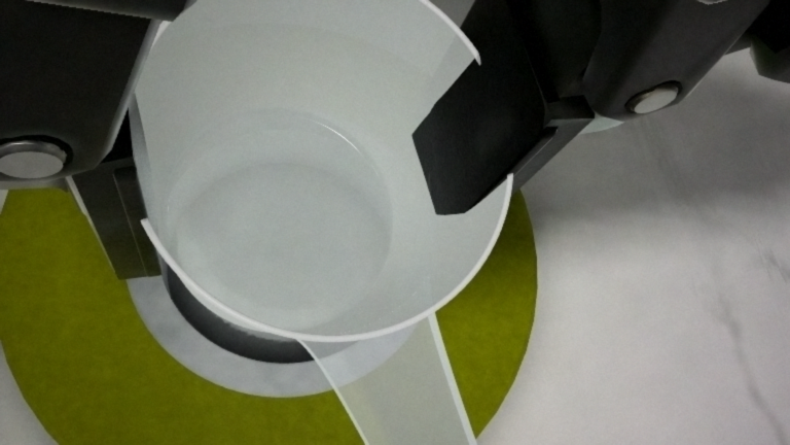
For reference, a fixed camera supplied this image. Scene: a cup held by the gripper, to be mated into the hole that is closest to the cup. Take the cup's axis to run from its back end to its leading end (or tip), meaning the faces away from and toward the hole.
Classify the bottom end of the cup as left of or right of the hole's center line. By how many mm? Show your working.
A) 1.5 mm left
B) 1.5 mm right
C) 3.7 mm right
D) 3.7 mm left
Leading end at [282, 217], hole at [288, 238]
Gap along the axis ≈ 5.9 mm
Pushed straight in, it lands at [281, 229]
Its miss has a component of 7.9 px left
Scale that way ≈ 5.13 px/mm
Offset = 7.9 / 5.13 = 1.5 mm
So: A

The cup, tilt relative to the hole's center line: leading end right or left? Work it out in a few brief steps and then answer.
Leading end at [282, 217]
30 mm back along its center line: [309, 178]
If it were straight, that would be at [290, 140]
The difference has a component of 22.7 px right
At about 6.91 px/mm, that's 22.7 / 6.91 = 3.3 mm
Its back end leans asin(3.3 / 30) = 6° that way, so its leading end points left
So: Left

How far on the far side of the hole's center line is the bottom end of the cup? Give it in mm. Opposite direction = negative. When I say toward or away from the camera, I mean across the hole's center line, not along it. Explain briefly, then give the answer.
Leading end at [282, 217], hole at [288, 238]
Gap along the axis ≈ 5.9 mm
Pushed straight in, it lands at [281, 229]
Its miss has a component of 7.9 px away from the camera
Scale that way ≈ 4.73 px/mm
Offset = 7.9 / 4.73 = 1.7 mm
So: +1.7

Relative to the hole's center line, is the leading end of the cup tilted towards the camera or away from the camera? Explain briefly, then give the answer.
If it were straight, the cup would be seen about 23° from end-on
It's seen about 13° from end-on
Its back end leans 23 - 13 = 10° towards the camera, so its leading end points away from the camera
So: Away

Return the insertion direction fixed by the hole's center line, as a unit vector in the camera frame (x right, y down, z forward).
[-0.20, 0.37, 0.91]

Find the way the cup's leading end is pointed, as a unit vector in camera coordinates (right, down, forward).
[-0.29, 0.18, 0.94]

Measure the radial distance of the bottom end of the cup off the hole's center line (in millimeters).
2.3
